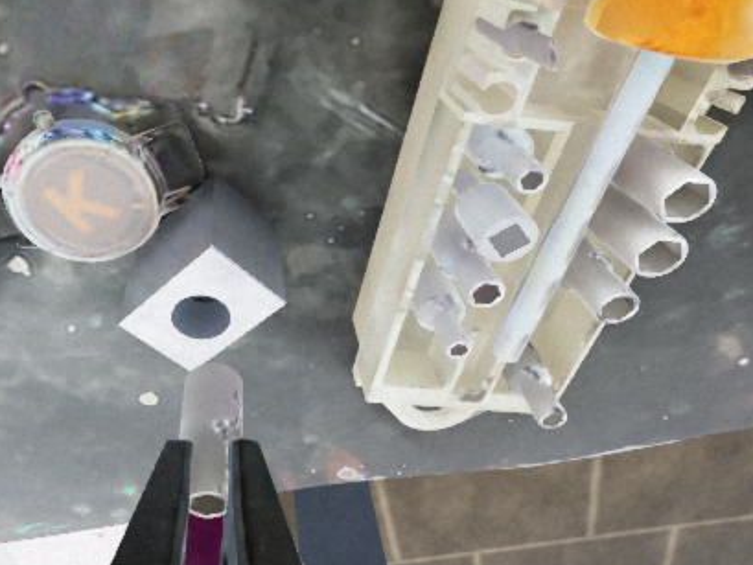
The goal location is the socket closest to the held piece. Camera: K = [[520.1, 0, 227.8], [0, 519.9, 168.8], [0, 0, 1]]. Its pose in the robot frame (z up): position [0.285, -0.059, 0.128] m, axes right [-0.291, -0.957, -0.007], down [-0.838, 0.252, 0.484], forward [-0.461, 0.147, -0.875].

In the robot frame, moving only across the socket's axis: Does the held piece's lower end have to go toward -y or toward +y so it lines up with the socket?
+y
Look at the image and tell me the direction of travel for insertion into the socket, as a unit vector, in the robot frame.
[0.00, 0.00, -1.00]
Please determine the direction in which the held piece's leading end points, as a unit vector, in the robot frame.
[-0.01, -0.01, -1.00]
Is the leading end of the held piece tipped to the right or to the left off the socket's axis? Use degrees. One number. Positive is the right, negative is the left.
1
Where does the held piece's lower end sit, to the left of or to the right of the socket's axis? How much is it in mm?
right, 3.7 mm
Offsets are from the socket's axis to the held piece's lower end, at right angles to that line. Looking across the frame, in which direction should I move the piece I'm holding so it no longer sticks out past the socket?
To the left.
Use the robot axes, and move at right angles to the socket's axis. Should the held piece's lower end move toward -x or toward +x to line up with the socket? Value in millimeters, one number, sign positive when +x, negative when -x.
-0.6
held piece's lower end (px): x=213, y=381
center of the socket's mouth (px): x=200, y=317
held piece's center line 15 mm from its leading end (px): x=210, y=448
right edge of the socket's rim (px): x=231, y=319
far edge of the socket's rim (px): x=199, y=339
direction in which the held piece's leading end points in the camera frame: [0.02, -0.48, 0.88]
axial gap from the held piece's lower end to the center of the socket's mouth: 20.0 mm
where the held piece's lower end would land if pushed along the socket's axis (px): x=216, y=312
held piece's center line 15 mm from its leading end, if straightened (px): x=211, y=449
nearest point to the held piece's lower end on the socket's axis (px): x=195, y=386
